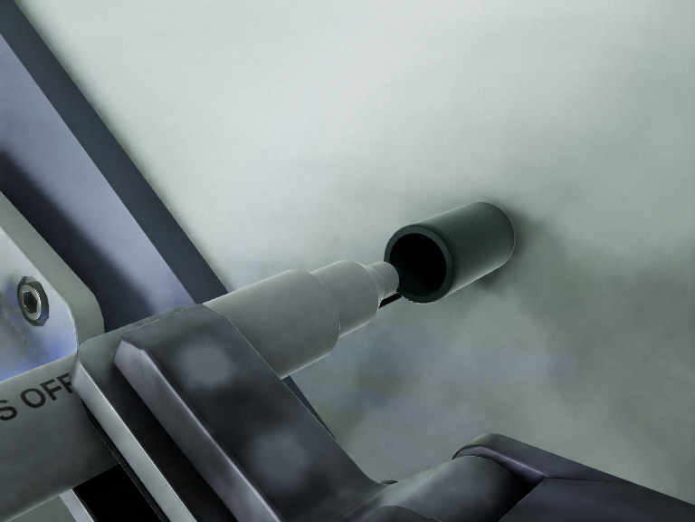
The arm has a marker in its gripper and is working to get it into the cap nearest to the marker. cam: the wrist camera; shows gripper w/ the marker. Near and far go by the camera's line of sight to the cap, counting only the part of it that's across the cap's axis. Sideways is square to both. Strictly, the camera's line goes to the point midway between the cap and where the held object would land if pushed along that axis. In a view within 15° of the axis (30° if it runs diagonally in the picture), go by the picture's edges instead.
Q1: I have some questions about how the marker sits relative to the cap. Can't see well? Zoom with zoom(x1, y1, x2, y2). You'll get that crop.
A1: zoom(290, 130, 500, 340)
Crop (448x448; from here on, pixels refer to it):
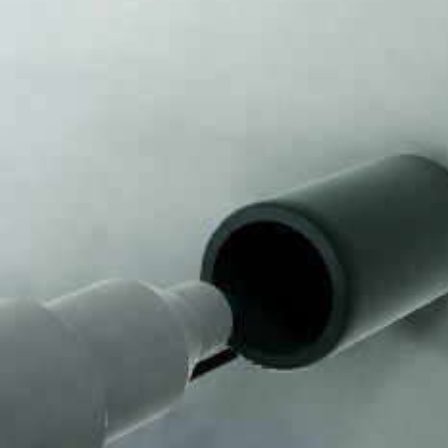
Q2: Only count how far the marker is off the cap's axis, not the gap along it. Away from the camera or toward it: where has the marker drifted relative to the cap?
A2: Away from it
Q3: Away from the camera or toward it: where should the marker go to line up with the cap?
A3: Toward it
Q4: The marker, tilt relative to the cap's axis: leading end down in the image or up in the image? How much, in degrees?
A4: 0°
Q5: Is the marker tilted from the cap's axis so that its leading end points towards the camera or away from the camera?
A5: towards
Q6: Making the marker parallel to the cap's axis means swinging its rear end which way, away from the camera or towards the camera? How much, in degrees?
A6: towards, 4°
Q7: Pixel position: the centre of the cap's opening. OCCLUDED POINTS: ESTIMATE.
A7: (271, 288)
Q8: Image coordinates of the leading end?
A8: (228, 304)
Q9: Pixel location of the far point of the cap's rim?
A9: (219, 311)
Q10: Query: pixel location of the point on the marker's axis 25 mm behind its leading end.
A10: (67, 376)
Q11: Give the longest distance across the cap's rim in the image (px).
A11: 139 px
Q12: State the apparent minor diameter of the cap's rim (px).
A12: 116 px
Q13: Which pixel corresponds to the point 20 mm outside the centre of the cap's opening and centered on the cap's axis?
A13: (161, 338)
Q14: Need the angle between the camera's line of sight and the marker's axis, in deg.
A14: 39°
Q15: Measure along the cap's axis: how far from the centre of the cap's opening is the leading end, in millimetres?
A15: 2.2 mm
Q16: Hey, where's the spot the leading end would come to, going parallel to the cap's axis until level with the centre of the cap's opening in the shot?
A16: (239, 299)
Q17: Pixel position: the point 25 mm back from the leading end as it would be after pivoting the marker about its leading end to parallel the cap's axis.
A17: (82, 369)
